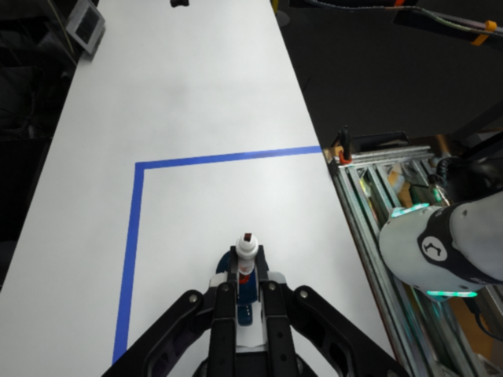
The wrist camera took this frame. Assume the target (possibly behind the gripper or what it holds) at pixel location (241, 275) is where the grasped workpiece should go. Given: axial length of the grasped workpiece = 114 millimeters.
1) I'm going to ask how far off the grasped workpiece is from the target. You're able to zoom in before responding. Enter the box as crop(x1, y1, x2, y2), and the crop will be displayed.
crop(180, 210, 280, 310)
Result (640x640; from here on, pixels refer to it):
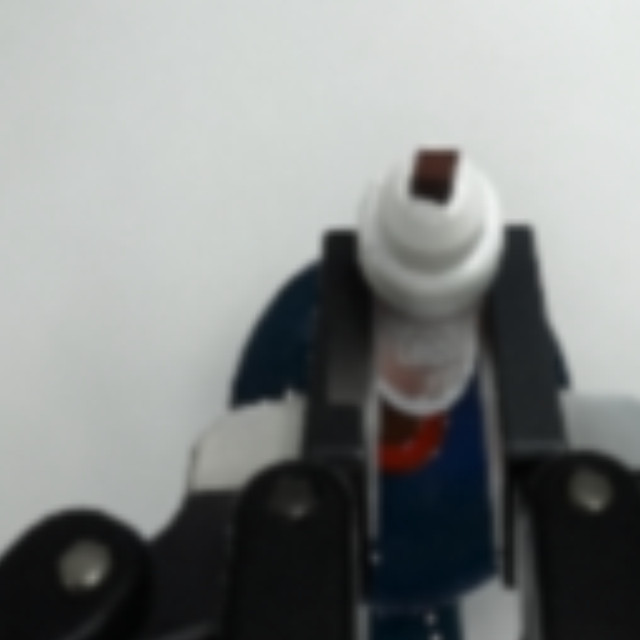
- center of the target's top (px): (395, 417)
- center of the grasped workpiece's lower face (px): (422, 360)
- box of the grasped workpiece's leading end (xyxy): [373, 309, 472, 414]
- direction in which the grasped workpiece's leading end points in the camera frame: [-0.04, 0.52, 0.85]
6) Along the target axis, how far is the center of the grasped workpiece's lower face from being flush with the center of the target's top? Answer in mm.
Hard to tell from nearly end-on: about 0 to 20 mm. A side view would help.
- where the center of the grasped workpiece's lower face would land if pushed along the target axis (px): (422, 361)
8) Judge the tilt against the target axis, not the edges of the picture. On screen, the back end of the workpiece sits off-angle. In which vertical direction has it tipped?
Up
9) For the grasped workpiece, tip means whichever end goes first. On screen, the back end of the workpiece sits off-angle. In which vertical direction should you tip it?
Down
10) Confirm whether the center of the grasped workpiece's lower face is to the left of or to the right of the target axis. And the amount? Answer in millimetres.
4.9 mm right
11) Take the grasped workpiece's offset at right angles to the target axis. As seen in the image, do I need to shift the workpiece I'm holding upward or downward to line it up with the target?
downward
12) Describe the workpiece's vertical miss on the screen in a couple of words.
Too far up
